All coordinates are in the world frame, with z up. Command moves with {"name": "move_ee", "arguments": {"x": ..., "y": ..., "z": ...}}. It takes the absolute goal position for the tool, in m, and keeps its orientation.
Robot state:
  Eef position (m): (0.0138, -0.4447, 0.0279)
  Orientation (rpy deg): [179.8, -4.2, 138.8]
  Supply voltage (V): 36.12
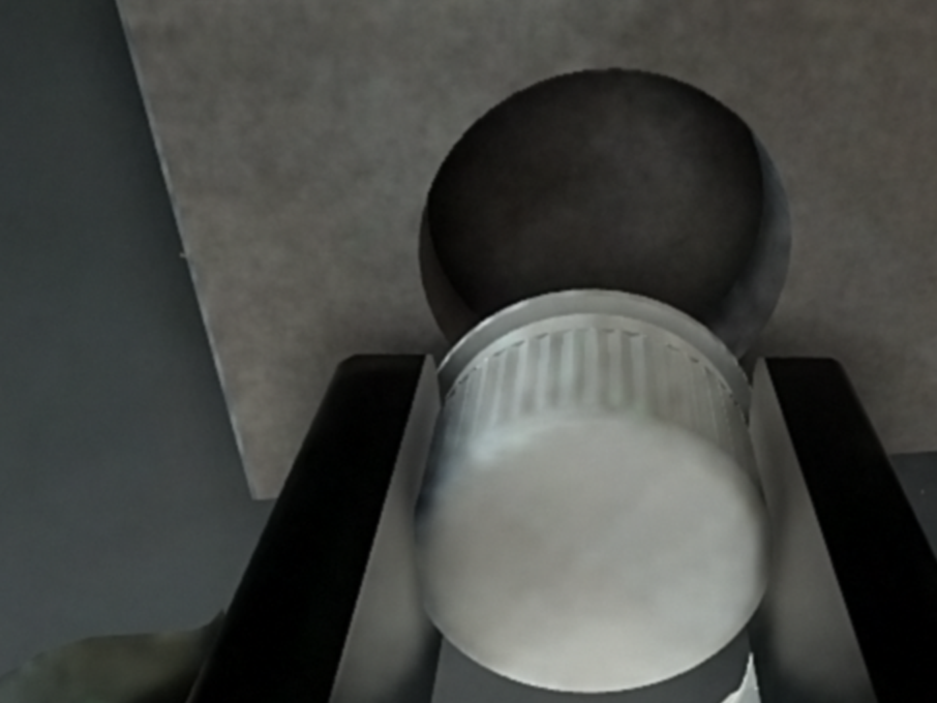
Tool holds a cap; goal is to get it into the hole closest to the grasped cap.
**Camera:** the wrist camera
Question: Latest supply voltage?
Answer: 36.12 V
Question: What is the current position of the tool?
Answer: (0.0138, -0.4447, 0.0279)
